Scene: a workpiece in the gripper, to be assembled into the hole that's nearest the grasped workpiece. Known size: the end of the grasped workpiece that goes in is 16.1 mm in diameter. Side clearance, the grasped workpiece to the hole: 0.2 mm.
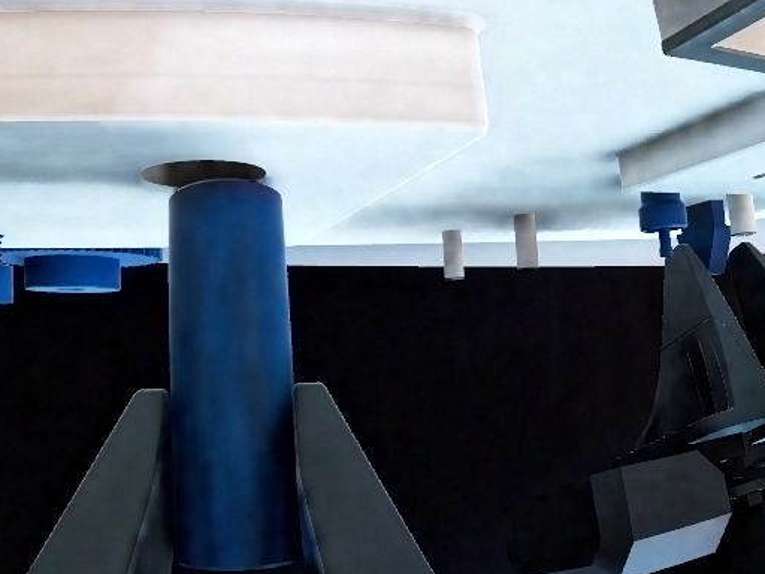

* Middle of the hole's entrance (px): (202, 175)
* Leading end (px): (225, 199)
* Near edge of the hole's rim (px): (201, 160)
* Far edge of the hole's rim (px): (204, 188)
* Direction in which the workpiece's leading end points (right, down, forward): [-0.04, -0.94, 0.34]
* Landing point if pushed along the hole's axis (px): (224, 183)

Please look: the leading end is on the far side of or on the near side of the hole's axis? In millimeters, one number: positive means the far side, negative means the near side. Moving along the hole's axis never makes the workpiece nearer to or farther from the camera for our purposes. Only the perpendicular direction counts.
5.0

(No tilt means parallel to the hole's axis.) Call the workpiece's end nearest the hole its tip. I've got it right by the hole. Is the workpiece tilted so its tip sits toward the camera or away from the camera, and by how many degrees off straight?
Tip away from the camera, 11.2°

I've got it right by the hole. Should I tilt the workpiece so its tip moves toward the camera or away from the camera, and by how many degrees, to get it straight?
Tip toward the camera, 11.2°

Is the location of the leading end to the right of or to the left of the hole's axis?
Right

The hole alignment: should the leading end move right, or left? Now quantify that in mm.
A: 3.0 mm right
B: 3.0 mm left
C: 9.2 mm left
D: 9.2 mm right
B
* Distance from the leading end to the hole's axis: 5.8 mm
